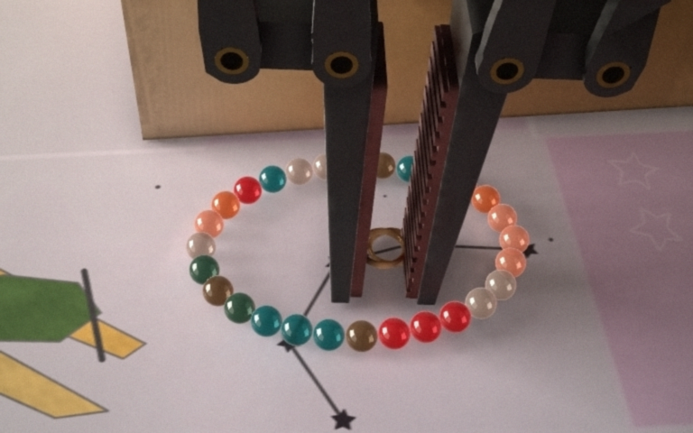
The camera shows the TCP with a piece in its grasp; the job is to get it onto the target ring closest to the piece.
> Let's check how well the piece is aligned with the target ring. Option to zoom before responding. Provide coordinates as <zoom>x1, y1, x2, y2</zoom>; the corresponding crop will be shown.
<zoom>300, 180, 430, 310</zoom>
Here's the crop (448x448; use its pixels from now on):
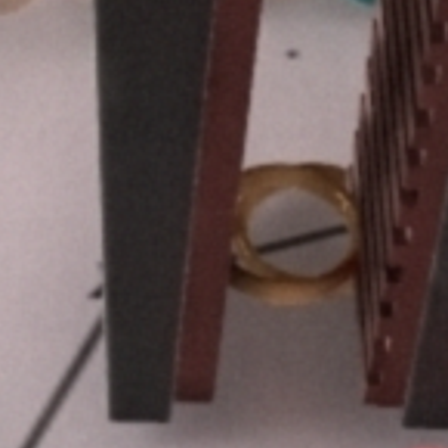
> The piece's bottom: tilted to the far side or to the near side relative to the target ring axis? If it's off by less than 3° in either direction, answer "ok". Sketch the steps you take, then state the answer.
If it were straight, the piece would be seen about 39° from end-on
It's seen about 39° from end-on
Its rear end leans 39 - 39 = 0°
Answer: ok
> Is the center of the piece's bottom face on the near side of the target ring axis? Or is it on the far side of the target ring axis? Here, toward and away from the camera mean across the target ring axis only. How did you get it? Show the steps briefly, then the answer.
Bottom at (286, 241), target ring at (310, 217)
Gap along the axis ≈ 1.6 mm
Pushed straight on, it lands at (286, 254)
Its miss has a component of 38.6 px to the near side
Scale that way ≈ 10.15 px/mm
Offset = 38.6 / 10.15 = 3.8 mm
Answer: near side
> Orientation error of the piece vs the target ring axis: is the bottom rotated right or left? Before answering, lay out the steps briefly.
Bottom at (286, 241)
10 mm back along its center line: (299, 155)
If it were straight, that would be at (290, 154)
The difference has a component of 9.0 px right
At about 13.65 px/mm, that's 9.0 / 13.65 = 0.7 mm
Its rear end leans asin(0.7 / 10) = 4° that way, so its bottom points left
Answer: left
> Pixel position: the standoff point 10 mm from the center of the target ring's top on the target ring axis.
(314, 130)
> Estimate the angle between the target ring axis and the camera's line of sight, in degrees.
40°
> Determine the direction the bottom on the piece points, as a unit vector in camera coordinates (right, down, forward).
[-0.06, 0.66, 0.75]
